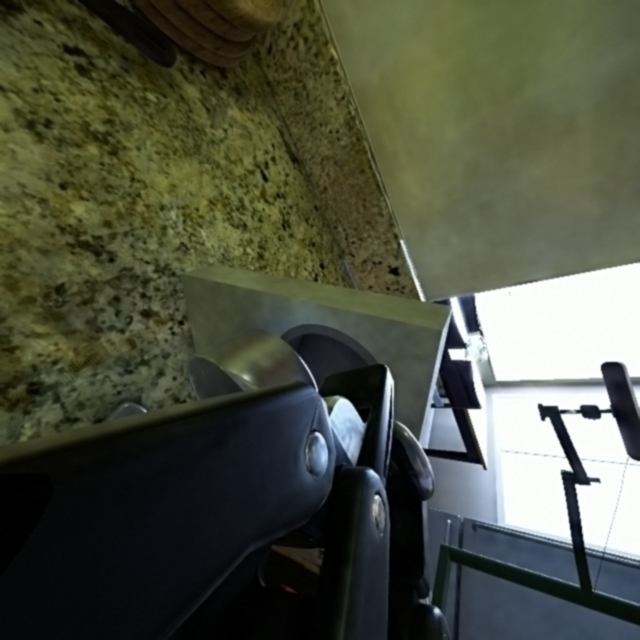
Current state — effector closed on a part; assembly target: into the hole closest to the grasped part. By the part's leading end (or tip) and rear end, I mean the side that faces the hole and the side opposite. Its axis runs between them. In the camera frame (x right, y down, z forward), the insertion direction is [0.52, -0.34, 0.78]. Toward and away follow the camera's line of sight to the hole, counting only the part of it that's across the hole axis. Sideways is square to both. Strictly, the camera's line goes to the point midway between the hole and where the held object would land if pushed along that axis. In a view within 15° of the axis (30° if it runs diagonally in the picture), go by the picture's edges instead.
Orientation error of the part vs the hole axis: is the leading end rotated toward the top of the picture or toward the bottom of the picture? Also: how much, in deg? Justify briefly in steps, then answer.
Leading end at (277, 374)
10 mm back along its center line: (265, 385)
If it were straight, that would be at (266, 383)
The difference has a component of 0.3 px toward the bottom of the picture
At about 1.75 px/mm, that's 0.3 / 1.75 = 0.2 mm
Its rear end leans asin(0.2 / 10) = 1° that way, so its leading end points toward the top of the picture
Answer: 1 degree up
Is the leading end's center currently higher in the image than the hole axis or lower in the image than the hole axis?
higher
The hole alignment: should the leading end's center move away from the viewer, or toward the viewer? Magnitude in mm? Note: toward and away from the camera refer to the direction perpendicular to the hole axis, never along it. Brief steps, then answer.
Leading end at (277, 374), hole at (325, 389)
Gap along the axis ≈ 9.4 mm
Pushed straight in, it lands at (287, 367)
Its miss has a component of 14.3 px away from the viewer
Scale that way ≈ 1.12 px/mm
Offset = 14.3 / 1.12 = 12.8 mm
Answer: 12.8 mm toward
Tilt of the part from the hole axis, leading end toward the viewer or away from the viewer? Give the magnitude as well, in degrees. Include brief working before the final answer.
Leading end at (277, 374)
10 mm back along its center line: (265, 385)
If it were straight, that would be at (266, 383)
The difference has a component of 1.8 px away from the viewer
At about 1.05 px/mm, that's 1.8 / 1.05 = 1.7 mm
Its rear end leans asin(1.7 / 10) = 10° that way, so its leading end points toward the viewer
Answer: 10 degrees toward
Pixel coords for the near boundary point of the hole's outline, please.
(363, 359)
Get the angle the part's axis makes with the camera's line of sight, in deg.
62
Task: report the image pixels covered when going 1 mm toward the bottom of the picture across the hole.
1.7
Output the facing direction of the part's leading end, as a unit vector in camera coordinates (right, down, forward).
[0.59, -0.45, 0.67]
